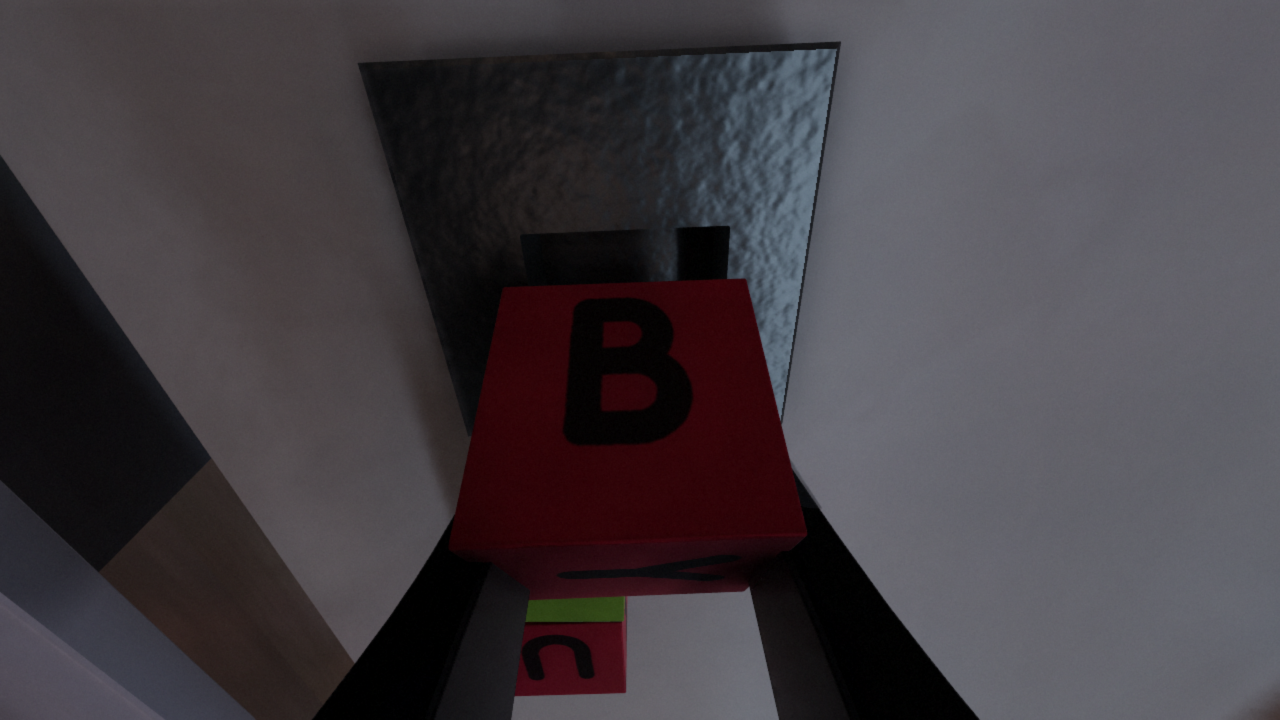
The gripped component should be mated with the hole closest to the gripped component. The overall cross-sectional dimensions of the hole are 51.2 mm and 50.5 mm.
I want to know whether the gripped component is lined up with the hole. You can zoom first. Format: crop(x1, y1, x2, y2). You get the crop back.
crop(410, 110, 940, 640)
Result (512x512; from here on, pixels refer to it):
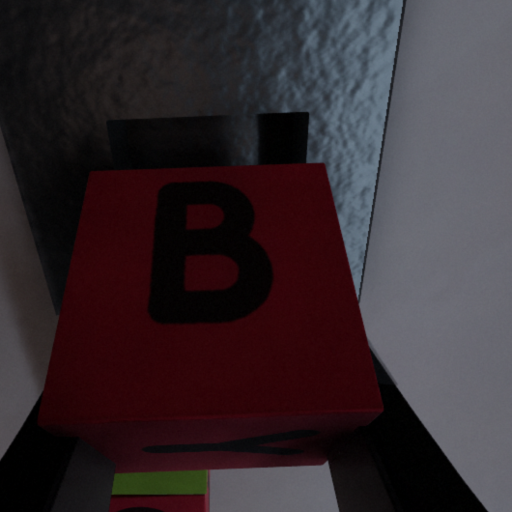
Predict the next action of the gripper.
Tilt the gripped component's back end 24° closer to the camera, pivoting on its leading end. Move the gripped component 3 mm closer to the camera. Then slide it straight in.
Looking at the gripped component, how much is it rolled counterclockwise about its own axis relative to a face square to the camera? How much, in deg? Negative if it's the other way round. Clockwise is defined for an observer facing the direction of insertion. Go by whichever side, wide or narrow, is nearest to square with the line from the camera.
1
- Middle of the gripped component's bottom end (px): (211,234)
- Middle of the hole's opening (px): (212,207)
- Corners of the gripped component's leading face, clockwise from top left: (89,169), (325,161), (296,280), (133,286)
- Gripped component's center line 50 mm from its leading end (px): (216,444)
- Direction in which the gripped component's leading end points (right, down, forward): [-0.03, -0.81, 0.58]
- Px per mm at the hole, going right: 3.6
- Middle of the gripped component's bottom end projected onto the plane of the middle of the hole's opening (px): (212,215)
